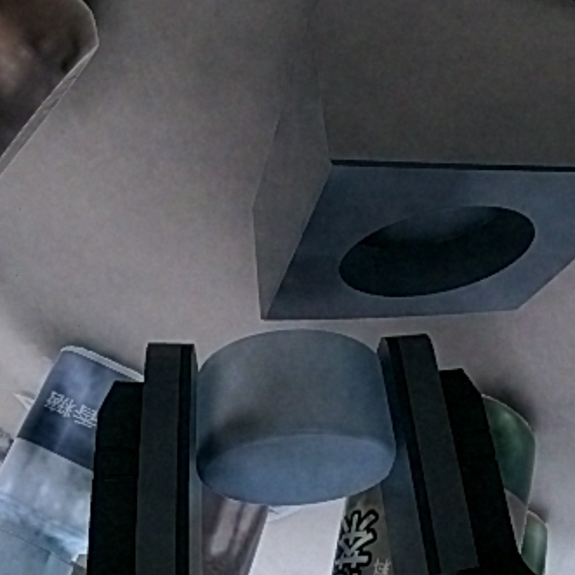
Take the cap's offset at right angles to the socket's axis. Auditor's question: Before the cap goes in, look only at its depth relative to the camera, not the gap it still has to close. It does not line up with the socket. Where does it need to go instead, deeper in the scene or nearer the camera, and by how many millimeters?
Nearer the camera, 1.6 mm
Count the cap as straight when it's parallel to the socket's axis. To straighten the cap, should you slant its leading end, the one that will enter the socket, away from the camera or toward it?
toward
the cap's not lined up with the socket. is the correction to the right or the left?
to the right
